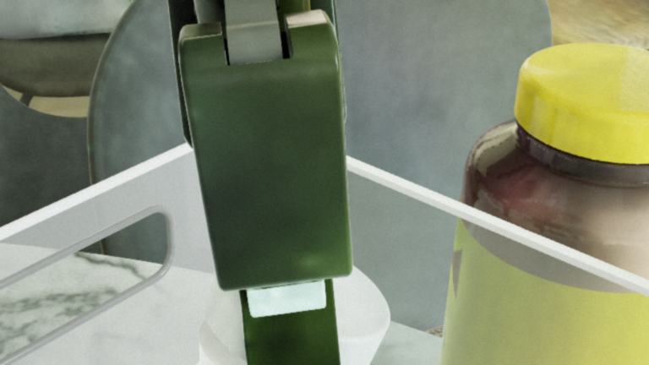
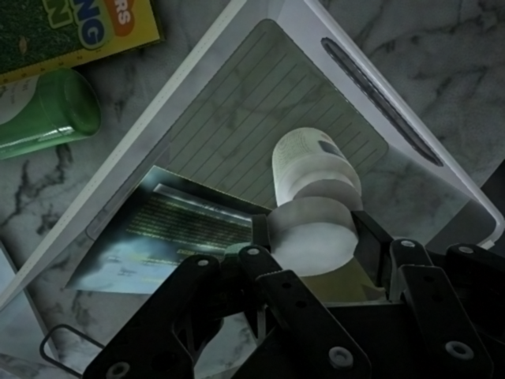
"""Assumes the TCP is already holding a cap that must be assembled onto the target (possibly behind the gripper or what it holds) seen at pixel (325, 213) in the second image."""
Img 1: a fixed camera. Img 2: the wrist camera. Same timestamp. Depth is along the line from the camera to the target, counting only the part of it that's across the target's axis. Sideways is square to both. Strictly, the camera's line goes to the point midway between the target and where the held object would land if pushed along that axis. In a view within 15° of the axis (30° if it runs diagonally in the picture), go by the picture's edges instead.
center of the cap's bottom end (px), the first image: (286, 330)
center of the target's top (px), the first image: (273, 333)
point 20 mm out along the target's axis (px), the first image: (274, 273)
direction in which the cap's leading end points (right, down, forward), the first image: [-0.38, 0.84, 0.38]
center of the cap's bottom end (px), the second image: (306, 227)
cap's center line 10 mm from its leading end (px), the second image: (309, 242)
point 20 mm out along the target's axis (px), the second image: (333, 232)
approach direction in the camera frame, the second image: [0.02, -0.41, 0.91]
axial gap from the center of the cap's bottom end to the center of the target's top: 9.9 mm
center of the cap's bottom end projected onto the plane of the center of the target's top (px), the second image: (304, 217)
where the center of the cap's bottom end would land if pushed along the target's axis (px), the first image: (285, 359)
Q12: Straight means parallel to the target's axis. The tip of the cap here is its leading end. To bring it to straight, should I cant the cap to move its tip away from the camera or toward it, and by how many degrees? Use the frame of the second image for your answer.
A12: Tip away from the camera, 20.1°
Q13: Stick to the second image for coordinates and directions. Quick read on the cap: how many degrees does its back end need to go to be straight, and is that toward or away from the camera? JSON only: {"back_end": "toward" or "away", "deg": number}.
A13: {"back_end": "toward", "deg": 20.1}
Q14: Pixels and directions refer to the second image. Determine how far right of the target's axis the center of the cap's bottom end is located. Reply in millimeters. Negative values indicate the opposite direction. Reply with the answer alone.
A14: -11.9
